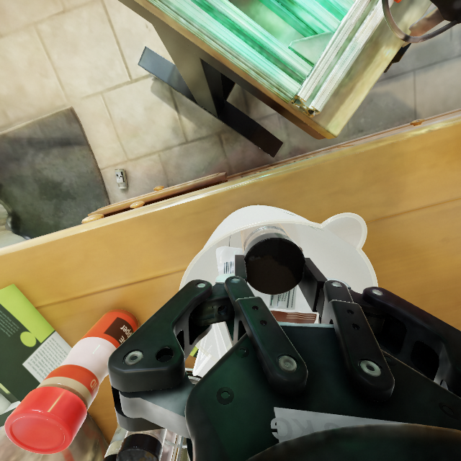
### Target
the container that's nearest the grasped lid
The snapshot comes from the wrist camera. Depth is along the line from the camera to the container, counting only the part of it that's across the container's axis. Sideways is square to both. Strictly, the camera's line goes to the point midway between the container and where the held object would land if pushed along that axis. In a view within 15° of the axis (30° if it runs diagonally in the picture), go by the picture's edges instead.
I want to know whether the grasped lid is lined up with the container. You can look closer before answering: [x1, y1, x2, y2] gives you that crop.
[220, 210, 320, 310]
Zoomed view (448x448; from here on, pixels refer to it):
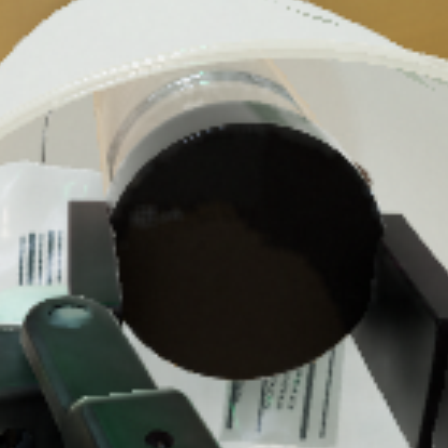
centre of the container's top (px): (219, 183)
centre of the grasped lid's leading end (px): (232, 226)
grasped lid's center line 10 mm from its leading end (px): (242, 252)
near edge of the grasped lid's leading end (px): (186, 109)
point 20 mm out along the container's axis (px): (238, 231)
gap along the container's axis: 16.7 mm
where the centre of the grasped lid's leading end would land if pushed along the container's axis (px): (217, 187)
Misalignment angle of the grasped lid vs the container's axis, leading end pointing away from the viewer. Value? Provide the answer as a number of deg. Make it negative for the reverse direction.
1
